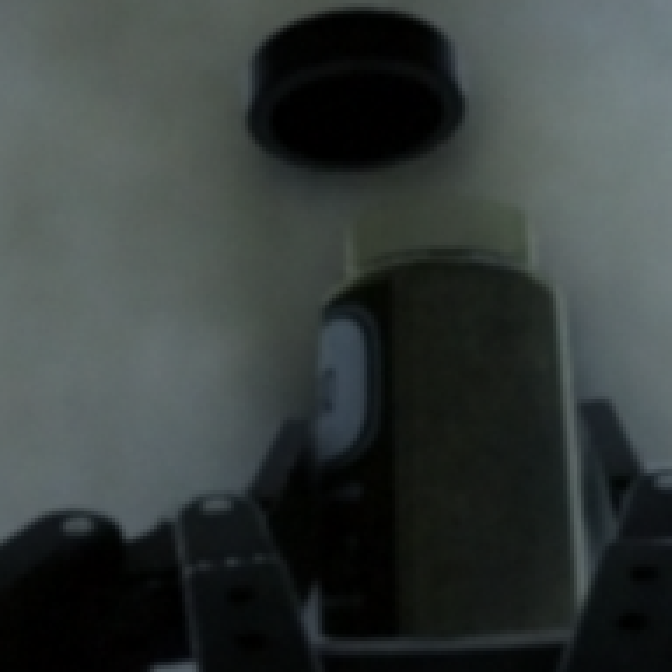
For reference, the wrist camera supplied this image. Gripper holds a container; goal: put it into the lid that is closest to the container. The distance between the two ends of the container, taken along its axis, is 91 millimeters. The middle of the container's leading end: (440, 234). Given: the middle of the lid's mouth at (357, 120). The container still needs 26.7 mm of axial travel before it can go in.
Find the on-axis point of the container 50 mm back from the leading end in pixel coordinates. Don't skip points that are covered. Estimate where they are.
(449, 501)

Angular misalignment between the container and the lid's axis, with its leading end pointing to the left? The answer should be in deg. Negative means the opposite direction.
-6

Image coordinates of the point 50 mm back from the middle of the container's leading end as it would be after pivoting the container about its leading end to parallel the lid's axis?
(478, 498)

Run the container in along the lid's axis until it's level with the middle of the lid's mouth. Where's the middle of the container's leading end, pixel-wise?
(424, 112)
